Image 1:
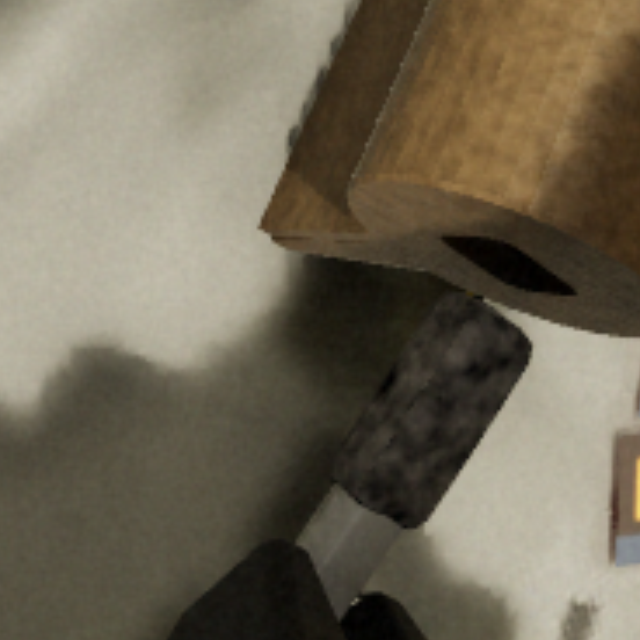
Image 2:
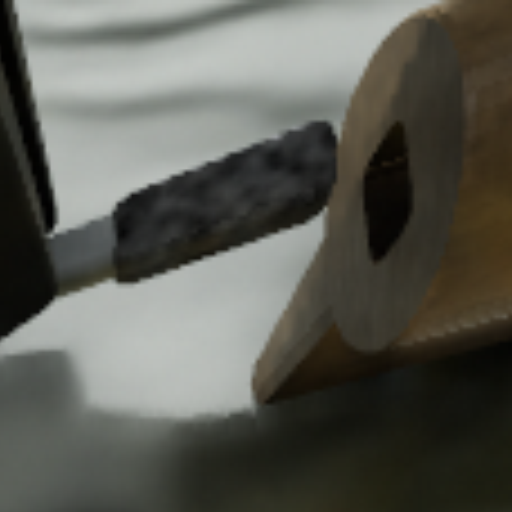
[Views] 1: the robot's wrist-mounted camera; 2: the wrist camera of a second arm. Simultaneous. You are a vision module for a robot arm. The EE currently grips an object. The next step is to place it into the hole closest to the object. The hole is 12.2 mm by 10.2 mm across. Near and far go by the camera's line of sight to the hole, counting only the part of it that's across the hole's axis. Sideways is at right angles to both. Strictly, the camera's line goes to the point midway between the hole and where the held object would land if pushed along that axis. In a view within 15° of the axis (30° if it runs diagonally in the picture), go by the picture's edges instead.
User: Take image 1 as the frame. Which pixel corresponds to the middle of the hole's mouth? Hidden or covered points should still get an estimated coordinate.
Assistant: (508, 265)
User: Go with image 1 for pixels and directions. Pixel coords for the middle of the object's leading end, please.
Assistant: (494, 312)
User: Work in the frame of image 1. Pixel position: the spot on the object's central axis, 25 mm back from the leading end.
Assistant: (335, 556)
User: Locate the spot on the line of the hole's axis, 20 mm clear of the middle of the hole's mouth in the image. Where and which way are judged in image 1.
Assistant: (424, 467)
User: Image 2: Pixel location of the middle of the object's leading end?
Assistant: (333, 164)
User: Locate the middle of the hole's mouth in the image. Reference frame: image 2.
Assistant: (386, 194)
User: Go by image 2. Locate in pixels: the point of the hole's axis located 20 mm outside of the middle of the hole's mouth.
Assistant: (167, 267)
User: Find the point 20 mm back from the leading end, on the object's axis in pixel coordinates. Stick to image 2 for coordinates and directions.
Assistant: (110, 247)
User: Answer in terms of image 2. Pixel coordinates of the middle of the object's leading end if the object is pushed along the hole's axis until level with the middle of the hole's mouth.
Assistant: (401, 140)
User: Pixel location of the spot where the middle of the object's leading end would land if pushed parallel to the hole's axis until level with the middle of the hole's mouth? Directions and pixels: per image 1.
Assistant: (518, 252)
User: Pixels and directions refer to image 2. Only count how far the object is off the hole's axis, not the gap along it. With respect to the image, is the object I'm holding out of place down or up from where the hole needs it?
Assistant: up
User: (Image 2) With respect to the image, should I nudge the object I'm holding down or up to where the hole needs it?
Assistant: down
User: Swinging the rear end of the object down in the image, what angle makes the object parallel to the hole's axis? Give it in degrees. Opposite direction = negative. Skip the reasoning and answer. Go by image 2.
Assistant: -1.5
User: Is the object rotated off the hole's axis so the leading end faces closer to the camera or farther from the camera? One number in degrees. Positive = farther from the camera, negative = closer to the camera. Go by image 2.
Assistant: -11.1
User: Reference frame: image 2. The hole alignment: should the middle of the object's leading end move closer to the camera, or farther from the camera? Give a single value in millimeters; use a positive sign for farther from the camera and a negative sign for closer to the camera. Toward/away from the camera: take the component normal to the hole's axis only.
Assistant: +2
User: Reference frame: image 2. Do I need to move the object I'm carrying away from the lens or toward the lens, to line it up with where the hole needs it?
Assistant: I need to move it away from the lens.
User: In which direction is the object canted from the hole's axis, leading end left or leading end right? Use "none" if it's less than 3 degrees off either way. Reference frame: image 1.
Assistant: right
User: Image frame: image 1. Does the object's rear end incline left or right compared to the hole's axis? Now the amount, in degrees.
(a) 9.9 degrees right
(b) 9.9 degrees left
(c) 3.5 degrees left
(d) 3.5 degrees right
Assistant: b
